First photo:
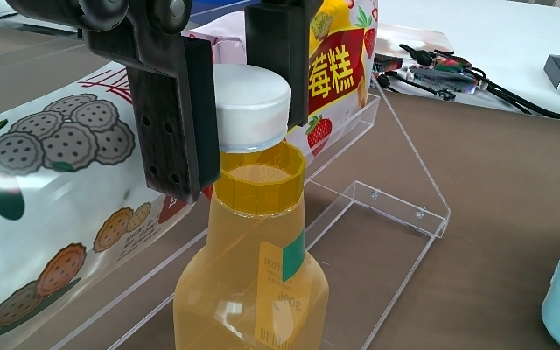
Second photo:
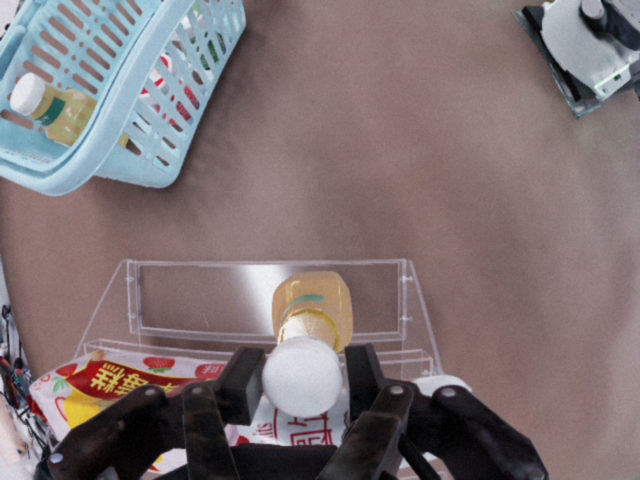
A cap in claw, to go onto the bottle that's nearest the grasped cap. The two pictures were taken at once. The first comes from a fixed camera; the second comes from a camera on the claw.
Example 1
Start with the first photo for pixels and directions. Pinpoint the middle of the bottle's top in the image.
x=260, y=158
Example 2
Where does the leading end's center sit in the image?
x=234, y=125
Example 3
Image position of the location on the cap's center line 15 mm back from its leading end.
x=235, y=87
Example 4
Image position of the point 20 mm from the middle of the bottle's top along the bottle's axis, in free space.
x=262, y=108
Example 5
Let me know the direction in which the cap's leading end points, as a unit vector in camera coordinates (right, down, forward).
[-0.09, 0.83, 0.56]
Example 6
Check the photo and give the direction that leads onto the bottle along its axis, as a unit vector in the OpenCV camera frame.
[-0.07, 0.83, 0.56]
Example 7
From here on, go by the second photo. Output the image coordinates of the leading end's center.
x=304, y=371
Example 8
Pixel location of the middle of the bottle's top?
x=308, y=342
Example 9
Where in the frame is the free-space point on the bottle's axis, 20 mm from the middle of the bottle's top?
x=306, y=354
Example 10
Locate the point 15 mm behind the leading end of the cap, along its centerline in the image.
x=301, y=382
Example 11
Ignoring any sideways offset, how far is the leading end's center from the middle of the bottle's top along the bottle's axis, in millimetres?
7.5 mm
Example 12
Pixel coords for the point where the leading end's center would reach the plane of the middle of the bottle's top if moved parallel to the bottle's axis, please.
x=304, y=366
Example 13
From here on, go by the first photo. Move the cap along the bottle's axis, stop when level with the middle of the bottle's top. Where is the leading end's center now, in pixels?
x=233, y=143
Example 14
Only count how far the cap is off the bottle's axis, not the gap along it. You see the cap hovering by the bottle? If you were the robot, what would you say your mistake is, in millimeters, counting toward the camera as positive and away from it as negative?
-9.9 mm
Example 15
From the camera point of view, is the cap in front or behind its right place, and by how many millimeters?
Behind, 9.9 mm
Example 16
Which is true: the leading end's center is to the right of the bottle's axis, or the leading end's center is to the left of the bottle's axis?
left
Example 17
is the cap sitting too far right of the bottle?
no
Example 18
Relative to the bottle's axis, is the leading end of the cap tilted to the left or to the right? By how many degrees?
left, 1°
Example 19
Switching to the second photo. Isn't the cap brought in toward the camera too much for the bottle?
No
